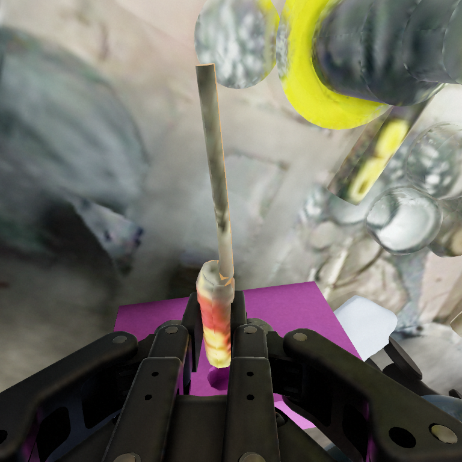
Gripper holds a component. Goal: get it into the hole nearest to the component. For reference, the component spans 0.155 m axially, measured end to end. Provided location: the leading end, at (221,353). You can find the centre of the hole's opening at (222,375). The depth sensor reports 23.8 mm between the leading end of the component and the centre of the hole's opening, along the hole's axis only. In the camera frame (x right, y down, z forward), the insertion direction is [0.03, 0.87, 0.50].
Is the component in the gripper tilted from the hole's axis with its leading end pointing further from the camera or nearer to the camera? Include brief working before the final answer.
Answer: Leading end at (221,353)
50 mm back along its center line: (215,300)
If it were straight, that would be at (216,290)
The difference has a component of 9.7 px nearer to the camera
At about 1.33 px/mm, that's 9.7 / 1.33 = 7.3 mm
Its back end leans asin(7.3 / 50) = 8° that way, so its leading end points further from the camera
Final answer: further
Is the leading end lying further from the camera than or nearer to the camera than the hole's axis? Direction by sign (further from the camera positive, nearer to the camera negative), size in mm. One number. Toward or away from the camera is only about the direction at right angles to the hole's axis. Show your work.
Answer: Leading end at (221,353), hole at (222,375)
Gap along the axis ≈ 23.8 mm
Pushed straight in, it lands at (223,378)
Its miss has a component of 2.9 px nearer to the camera
Scale that way ≈ 1.41 px/mm
Offset = 2.9 / 1.41 = 2.1 mm
Final answer: -2.1
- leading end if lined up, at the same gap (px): (220,351)
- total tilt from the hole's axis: 8 degrees
